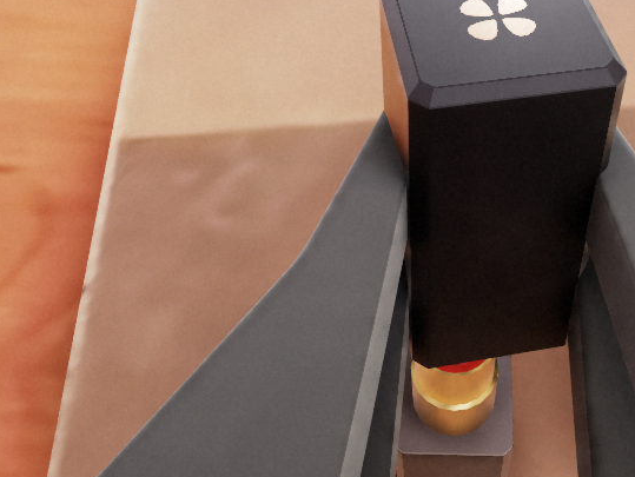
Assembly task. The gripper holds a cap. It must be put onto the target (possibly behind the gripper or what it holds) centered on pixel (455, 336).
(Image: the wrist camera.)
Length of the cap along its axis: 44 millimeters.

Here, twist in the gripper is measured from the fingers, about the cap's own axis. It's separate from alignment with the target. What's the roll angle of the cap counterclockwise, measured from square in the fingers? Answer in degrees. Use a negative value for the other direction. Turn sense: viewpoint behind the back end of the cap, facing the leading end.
13

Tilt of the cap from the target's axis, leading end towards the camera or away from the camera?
towards

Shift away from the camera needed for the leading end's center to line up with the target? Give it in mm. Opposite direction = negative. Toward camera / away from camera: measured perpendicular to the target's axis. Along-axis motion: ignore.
5

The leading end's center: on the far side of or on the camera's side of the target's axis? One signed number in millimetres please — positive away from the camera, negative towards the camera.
-5

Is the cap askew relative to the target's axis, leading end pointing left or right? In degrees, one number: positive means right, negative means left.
0

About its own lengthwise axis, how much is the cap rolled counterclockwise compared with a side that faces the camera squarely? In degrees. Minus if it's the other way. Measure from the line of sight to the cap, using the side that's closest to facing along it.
16

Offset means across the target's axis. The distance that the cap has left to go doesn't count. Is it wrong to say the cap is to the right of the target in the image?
No

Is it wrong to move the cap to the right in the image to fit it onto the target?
Yes
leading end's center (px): (478, 290)
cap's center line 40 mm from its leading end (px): (495, 48)
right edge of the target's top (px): (498, 338)
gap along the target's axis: 24 mm
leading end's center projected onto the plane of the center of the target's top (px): (473, 365)
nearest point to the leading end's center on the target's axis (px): (457, 257)
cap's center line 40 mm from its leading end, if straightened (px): (491, 87)
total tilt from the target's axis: 8 degrees
